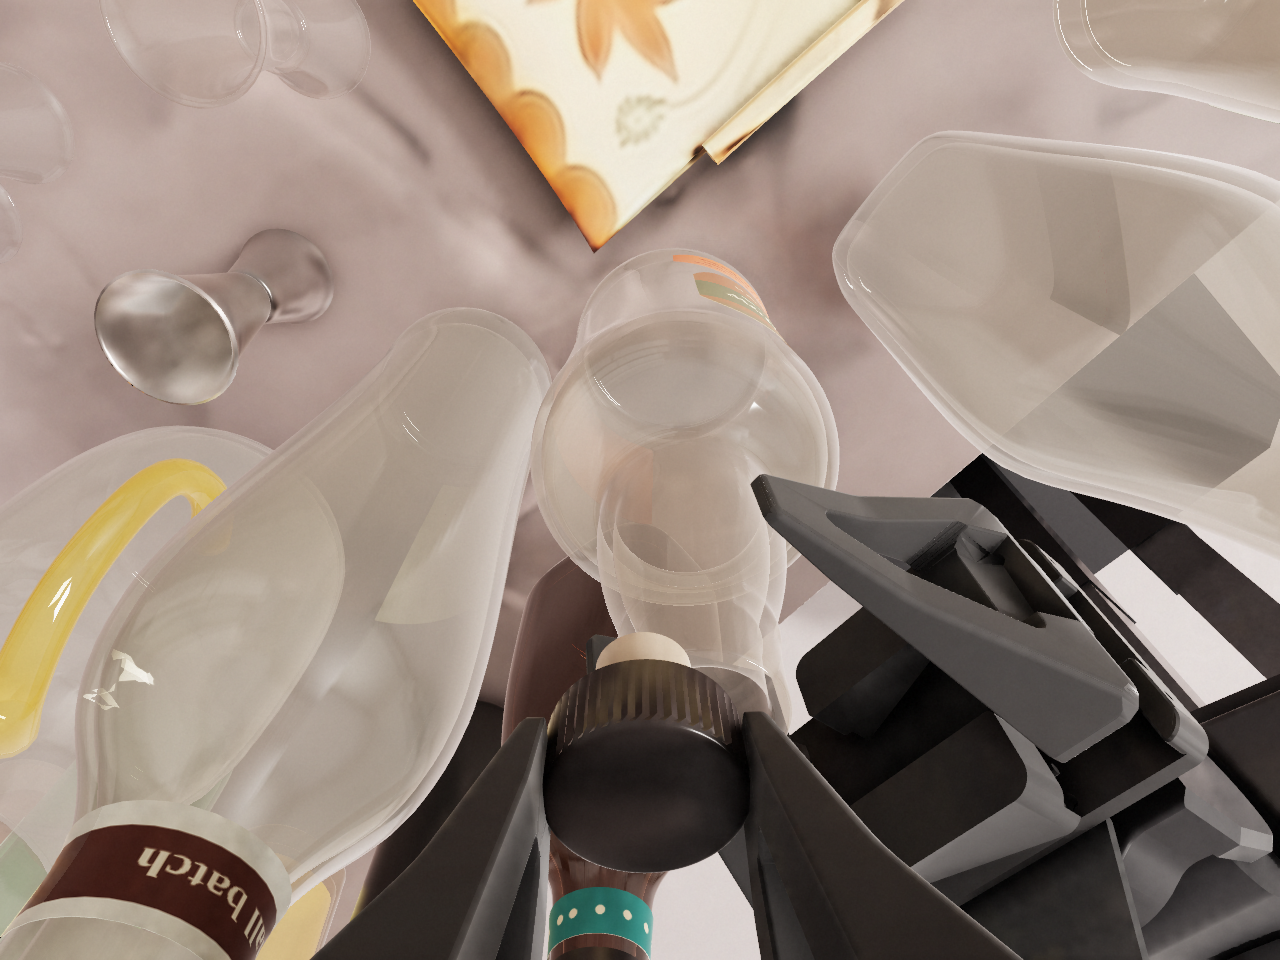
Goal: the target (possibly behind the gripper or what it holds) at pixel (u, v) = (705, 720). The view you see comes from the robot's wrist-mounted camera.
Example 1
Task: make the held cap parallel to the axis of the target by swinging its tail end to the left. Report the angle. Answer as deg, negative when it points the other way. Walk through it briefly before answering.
Leading end at (643, 666)
20 mm back along its center line: (645, 761)
If it were straight, that would be at (641, 764)
The difference has a component of 4.0 px to the right
At about 7.19 px/mm, that's 4.0 / 7.19 = 0.6 mm
Its tail end leans asin(0.6 / 20) = 2° that way, so its leading end points to the left
=> 2

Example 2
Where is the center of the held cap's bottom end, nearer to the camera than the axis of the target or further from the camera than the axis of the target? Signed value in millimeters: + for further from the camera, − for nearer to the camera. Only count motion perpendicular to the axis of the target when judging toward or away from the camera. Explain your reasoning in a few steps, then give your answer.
Leading end at (643, 666), target at (705, 720)
Gap along the axis ≈ 1.0 mm
Pushed straight in, it lands at (643, 662)
Its miss has a component of 59.3 px nearer to the camera
Scale that way ≈ 4.54 px/mm
Offset = 59.3 / 4.54 = 13.1 mm
=> -13.1

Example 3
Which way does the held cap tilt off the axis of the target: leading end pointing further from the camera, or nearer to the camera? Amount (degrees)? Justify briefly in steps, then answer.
If it were straight, the held cap would be seen about 41° from end-on
It's seen about 39° from end-on
Its tail end leans 41 - 39 = 2° nearer to the camera, so its leading end points further from the camera
=> further, 2 deg

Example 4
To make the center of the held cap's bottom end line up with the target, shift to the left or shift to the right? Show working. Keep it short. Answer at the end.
Leading end at (643, 666), target at (705, 720)
Gap along the axis ≈ 1.0 mm
Pushed straight in, it lands at (643, 662)
Its miss has a component of 59.5 px to the left
Scale that way ≈ 5.98 px/mm
Offset = 59.5 / 5.98 = 9.9 mm
=> right

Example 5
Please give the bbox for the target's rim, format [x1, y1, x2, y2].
[638, 668, 772, 767]

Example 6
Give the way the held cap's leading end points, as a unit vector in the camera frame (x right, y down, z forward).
[-0.01, -0.43, 0.90]

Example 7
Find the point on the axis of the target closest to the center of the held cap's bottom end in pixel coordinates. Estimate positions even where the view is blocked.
(705, 724)
